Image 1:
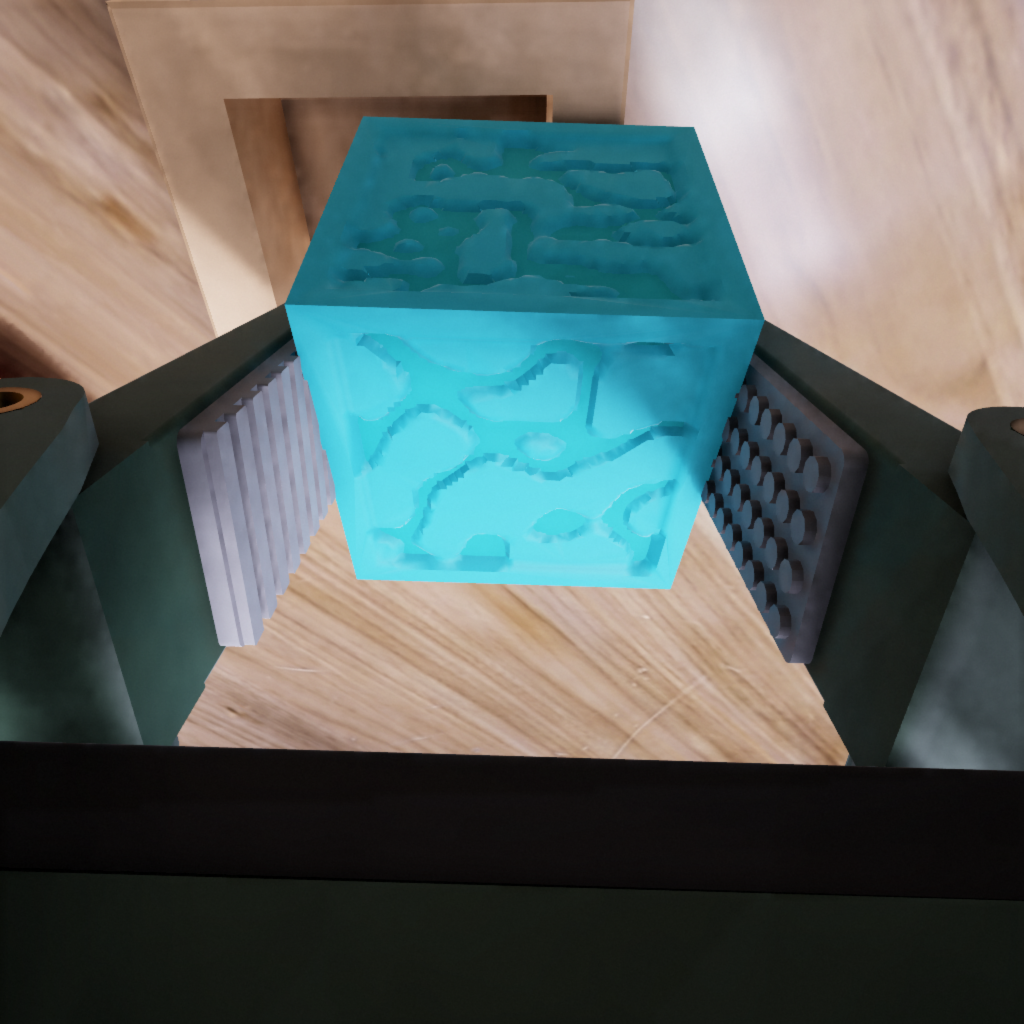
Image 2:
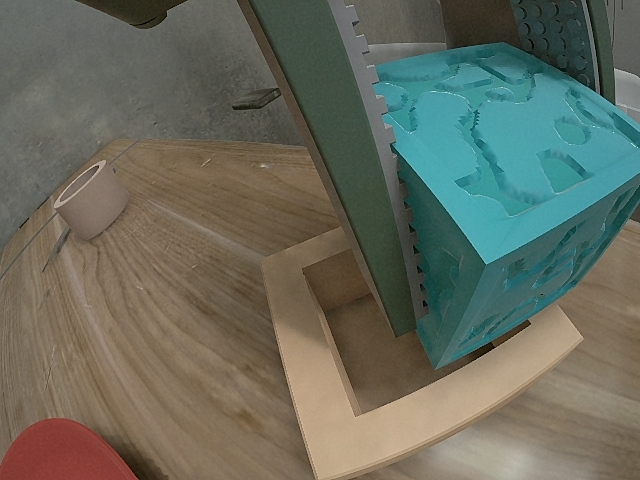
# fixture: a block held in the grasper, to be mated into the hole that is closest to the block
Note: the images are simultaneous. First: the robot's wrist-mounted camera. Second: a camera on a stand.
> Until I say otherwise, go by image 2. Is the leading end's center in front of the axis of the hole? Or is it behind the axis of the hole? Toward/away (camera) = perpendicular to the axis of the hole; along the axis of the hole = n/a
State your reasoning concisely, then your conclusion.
Image 2: leading end at (470, 254), hole at (407, 296)
Image 1: leading end at (523, 272), hole at (406, 259)
Let g be the gap along the axis, d the offset away from image 2's camera, and s the offset to the right in image 2
s ≈ 17.7 mm
In image 2 it looks 10.4 mm out along the axis: 0.54 g + 0.83 d - 0.16 s = 10.4
In image 1 it looks -5.1 mm out along the axis: 0.4 g - 0.89 d + 0.2 s = -5.1
Solving: g = 5.7 mm, d = 12.3 mm
Final answer: Behind

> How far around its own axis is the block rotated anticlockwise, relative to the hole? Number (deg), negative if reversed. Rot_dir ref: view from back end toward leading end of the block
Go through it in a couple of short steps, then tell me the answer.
Across its leading end, its midline runs from (429, 198) to (516, 326)
Matched to the hole, that would run from (427, 199) to (518, 324)
So it's rolled about 2° clockwise
Final answer: -2

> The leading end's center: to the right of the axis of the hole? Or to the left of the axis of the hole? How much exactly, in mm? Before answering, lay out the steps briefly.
Leading end at (470, 254), hole at (407, 296)
Gap along the axis ≈ 5.7 mm
Pushed straight in, it lands at (468, 266)
Its miss has a component of 58.2 px to the right
Scale that way ≈ 3.29 px/mm
Offset = 58.2 / 3.29 = 17.7 mm
Final answer: 17.7 mm right

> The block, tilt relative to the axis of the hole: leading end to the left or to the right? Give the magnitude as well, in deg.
4° left

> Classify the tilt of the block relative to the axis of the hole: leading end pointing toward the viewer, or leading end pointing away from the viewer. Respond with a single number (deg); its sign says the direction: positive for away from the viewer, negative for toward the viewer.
7

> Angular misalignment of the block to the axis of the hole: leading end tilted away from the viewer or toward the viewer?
Away
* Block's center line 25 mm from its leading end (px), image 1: (520, 359)
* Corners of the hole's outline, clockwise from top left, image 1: (223, 98), (553, 94), (546, 382), (296, 383)
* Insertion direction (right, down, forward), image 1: [0.01, -0.67, 0.74]
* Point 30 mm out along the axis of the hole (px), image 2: (402, 220)
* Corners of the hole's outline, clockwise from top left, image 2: (301, 268), (436, 211), (531, 324), (355, 417)
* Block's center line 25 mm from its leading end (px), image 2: (487, 194)
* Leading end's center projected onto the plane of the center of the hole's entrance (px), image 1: (523, 259)
